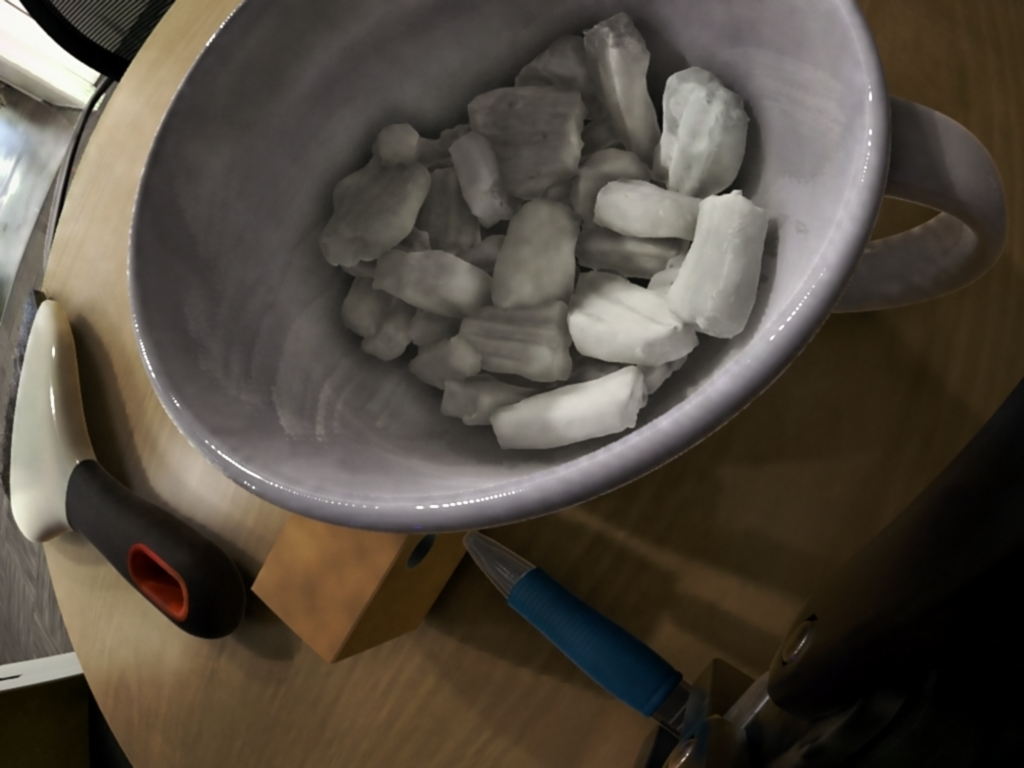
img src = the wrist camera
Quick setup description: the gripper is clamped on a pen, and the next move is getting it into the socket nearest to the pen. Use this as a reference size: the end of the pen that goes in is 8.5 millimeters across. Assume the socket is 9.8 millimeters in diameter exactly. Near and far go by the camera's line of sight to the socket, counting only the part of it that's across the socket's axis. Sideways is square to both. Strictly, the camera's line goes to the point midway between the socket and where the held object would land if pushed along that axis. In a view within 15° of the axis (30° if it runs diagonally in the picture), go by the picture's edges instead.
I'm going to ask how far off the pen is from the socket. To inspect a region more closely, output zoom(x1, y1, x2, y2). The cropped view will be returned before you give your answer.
zoom(340, 380, 610, 650)
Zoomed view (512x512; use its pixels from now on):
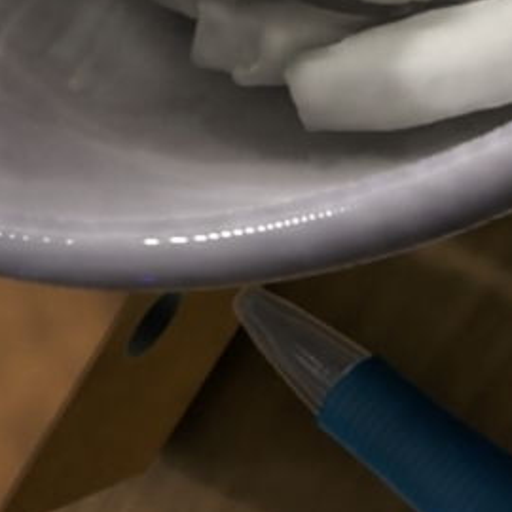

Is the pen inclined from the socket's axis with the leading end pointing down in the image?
no

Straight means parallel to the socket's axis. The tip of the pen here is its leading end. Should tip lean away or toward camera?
toward

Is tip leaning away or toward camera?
away

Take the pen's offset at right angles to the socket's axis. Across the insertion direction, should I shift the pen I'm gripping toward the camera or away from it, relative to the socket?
I should shift it toward the camera.

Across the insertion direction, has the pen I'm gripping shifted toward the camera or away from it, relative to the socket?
It has shifted away from the camera.
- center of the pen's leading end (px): (244, 297)
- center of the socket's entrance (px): (155, 323)
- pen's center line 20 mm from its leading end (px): (368, 407)
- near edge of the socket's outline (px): (142, 316)
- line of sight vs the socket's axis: 73°
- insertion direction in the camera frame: [-0.83, -0.46, 0.32]
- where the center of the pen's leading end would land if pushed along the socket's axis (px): (206, 271)
